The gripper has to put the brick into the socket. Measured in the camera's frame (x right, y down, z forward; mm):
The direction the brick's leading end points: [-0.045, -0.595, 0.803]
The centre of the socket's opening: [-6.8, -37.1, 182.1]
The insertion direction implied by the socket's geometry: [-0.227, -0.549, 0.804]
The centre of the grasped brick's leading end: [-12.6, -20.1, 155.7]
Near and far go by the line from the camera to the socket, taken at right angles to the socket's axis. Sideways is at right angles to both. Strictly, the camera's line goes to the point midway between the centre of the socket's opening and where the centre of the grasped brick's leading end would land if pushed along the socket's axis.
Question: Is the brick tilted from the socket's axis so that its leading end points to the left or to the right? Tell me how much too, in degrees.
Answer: 11 degrees right

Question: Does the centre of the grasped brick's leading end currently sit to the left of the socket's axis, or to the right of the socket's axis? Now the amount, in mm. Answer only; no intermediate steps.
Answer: 11.7 mm left

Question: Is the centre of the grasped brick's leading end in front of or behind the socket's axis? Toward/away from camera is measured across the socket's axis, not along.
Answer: In front
